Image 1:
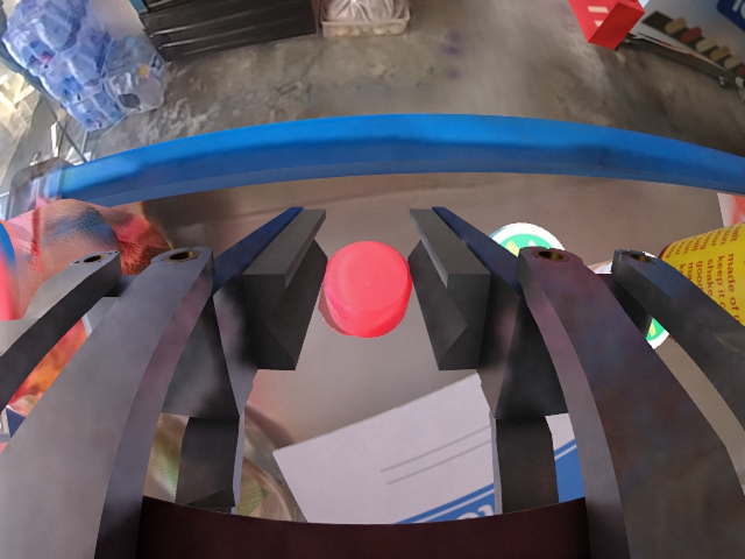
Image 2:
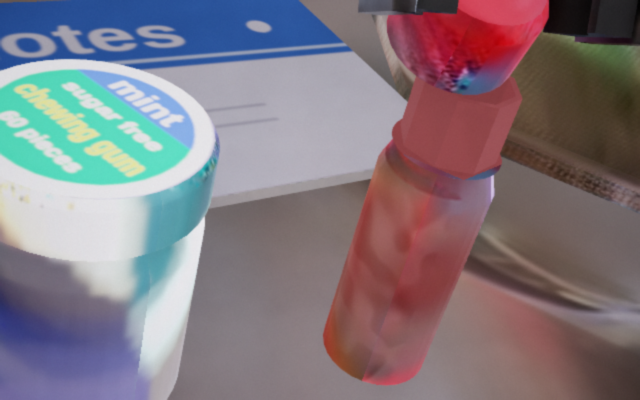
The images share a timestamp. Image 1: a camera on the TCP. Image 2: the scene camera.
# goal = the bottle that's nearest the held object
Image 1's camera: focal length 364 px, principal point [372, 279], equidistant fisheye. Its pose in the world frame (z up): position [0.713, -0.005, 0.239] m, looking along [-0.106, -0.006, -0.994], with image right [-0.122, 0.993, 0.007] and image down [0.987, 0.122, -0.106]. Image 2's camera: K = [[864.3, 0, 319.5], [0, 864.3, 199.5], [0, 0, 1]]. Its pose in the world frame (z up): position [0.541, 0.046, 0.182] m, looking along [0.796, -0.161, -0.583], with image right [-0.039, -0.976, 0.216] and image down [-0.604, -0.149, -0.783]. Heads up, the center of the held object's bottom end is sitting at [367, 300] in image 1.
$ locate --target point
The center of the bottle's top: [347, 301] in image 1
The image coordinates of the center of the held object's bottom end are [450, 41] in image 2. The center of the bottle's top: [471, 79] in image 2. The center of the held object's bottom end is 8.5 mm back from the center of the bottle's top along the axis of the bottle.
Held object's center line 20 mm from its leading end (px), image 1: [367, 273]
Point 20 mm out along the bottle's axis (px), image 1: [344, 298]
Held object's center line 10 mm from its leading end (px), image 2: [469, 8]
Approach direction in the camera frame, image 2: [-0.22, 0.78, 0.58]
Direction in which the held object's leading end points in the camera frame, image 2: [-0.25, 0.50, 0.83]
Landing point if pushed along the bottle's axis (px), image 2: [438, 75]
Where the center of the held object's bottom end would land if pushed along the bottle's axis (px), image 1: [367, 301]
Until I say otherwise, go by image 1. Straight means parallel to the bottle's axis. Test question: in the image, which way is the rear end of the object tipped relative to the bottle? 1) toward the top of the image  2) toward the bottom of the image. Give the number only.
1
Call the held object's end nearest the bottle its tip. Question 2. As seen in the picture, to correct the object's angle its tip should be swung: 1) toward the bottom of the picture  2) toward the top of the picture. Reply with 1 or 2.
2
